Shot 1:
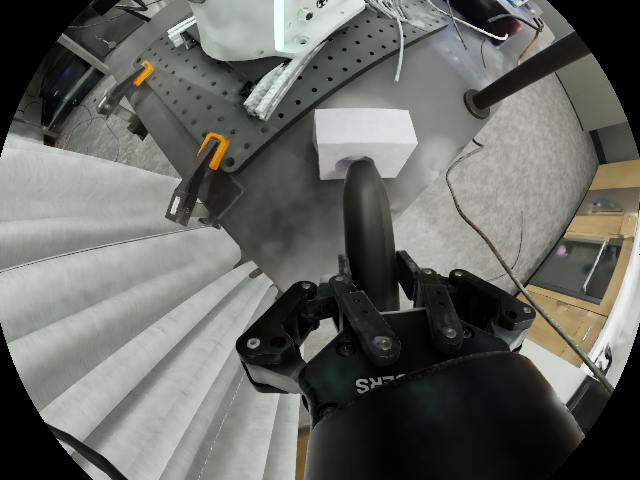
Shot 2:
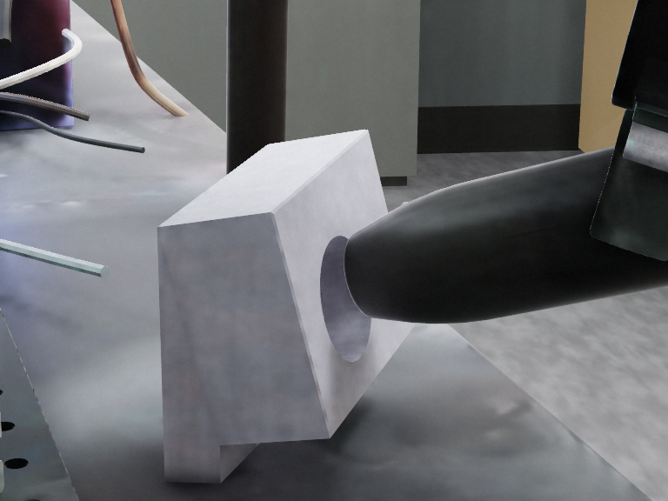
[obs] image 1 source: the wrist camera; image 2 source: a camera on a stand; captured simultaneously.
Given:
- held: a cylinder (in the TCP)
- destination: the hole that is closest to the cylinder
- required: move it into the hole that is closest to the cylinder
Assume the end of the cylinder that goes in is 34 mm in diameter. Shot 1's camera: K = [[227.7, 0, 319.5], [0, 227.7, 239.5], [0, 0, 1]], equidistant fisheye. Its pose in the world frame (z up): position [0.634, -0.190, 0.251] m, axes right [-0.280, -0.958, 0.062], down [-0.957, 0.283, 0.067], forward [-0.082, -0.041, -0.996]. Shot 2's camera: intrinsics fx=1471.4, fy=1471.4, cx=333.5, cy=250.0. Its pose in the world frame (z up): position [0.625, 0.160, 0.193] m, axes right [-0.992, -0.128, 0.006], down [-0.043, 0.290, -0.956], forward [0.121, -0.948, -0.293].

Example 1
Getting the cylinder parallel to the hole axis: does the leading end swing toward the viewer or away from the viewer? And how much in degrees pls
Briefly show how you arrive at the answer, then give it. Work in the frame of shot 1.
If it were straight, the cylinder would be seen about 63° from end-on
It's seen about 58° from end-on
Its tail end leans 63 - 58 = 5° toward the viewer, so its leading end points away from the viewer
So: toward, 5°

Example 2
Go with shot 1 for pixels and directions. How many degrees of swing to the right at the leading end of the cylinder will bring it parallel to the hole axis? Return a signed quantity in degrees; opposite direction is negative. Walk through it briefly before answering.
Leading end at (361, 167)
50 mm back along its center line: (367, 219)
If it were straight, that would be at (367, 221)
The difference has a component of 0.1 px to the left
At about 1.22 px/mm, that's 0.1 / 1.22 = 0.1 mm
Its tail end leans asin(0.1 / 50) = 0° that way
So: 0

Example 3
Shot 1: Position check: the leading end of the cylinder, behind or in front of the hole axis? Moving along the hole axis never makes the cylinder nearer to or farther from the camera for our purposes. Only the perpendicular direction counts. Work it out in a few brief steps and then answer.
Shot 1: leading end at (361, 167), hole at (354, 165)
Shot 2: leading end at (361, 276), hole at (346, 298)
Let g be the gap along the axis, d the offset away from shot 1's camera, and s the offset to the right in shot 1
s ≈ 5.8 mm
In shot 1 it looks 1.9 mm out along the axis: 0.89 g + 0.46 d - 0.01 s = 1.9
In shot 2 it looks -6.2 mm across the axis (down is positive): 0.86 d - 0.5 s = -6.2
Solving: g = 4.2 mm, d = -3.8 mm
So: in front
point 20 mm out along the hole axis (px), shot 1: (357, 185)
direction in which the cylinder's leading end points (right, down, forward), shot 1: [-0.03, -0.97, 0.26]
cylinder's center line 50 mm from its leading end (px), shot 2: (518, 242)
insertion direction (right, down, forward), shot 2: [-0.91, 0.11, 0.40]
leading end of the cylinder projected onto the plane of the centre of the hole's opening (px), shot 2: (348, 277)
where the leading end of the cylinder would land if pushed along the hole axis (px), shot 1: (360, 163)

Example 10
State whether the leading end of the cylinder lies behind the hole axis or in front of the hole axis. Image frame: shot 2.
behind

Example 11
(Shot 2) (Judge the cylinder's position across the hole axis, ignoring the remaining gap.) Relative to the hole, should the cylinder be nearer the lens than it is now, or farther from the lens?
Nearer
